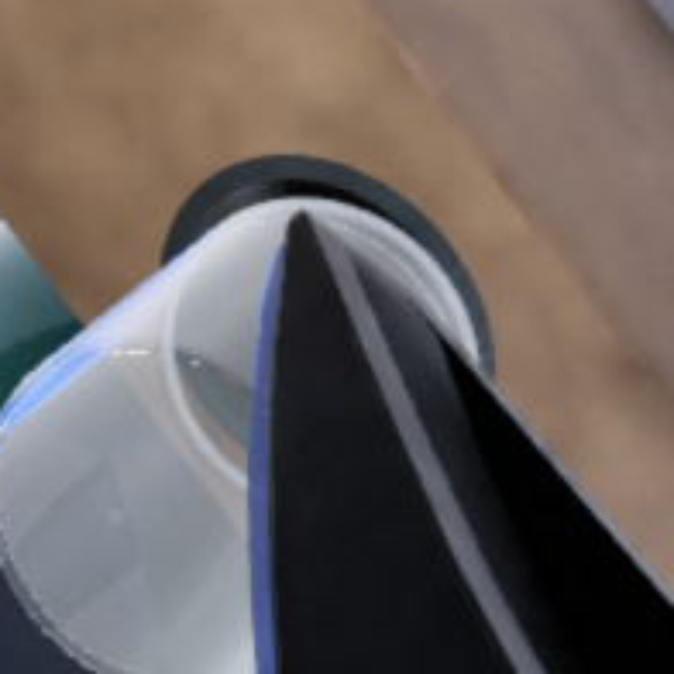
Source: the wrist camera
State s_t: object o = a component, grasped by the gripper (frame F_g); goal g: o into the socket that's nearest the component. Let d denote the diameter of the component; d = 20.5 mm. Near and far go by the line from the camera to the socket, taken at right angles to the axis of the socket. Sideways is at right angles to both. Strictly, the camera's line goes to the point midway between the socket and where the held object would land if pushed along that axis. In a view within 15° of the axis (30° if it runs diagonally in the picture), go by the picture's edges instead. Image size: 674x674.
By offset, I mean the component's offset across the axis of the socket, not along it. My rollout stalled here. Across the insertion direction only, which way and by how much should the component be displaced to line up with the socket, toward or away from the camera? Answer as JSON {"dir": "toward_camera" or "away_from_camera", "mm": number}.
{"dir": "away_from_camera", "mm": 5.0}

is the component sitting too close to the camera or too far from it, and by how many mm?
too close to the camera, 5.0 mm

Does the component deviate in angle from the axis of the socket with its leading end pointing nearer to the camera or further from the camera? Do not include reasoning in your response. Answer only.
Further

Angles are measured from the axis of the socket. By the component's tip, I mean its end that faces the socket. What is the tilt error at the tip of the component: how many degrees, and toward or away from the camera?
12° away from the camera
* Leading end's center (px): (317, 359)
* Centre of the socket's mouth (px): (319, 330)
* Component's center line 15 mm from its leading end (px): (225, 450)
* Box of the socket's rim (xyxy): [180, 179, 469, 474]
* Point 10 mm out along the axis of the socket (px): (245, 399)
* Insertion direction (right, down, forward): [0.50, -0.34, 0.80]

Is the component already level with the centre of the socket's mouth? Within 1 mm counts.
No
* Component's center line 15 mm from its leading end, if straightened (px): (191, 479)
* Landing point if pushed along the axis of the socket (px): (375, 303)
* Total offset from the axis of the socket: 5.2 mm
